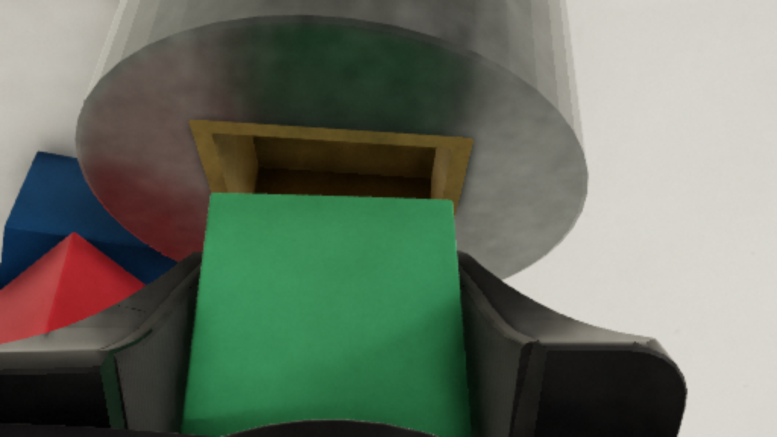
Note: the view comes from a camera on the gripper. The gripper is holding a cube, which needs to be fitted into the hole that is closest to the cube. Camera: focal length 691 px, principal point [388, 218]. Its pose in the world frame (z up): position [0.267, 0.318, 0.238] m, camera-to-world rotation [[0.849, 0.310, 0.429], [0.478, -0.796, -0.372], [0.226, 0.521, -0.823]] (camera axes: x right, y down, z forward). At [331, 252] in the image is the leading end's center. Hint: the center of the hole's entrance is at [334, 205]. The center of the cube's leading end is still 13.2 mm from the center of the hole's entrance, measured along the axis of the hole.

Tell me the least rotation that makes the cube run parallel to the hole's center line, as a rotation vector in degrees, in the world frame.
[2, -3, -2]
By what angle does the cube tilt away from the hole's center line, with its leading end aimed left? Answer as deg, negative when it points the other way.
4.0
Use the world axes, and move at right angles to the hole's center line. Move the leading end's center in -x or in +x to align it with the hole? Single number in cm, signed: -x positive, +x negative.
0.0
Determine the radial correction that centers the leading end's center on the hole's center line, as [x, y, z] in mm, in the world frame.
[-0.1, -0.5, -0.3]
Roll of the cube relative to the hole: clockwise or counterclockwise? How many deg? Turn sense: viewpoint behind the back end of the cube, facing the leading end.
2.7° clockwise
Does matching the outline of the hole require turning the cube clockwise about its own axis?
No
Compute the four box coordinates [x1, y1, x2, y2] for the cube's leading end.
[209, 190, 453, 298]
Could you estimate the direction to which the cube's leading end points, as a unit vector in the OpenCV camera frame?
[-0.02, -0.86, 0.51]
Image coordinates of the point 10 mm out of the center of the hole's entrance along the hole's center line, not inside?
[330, 240]
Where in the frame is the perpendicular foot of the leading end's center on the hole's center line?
[329, 252]
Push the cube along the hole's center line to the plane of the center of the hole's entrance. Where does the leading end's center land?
[336, 204]
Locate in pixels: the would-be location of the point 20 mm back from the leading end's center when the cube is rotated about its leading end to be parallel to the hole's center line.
[322, 331]
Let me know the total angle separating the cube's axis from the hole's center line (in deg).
4.0
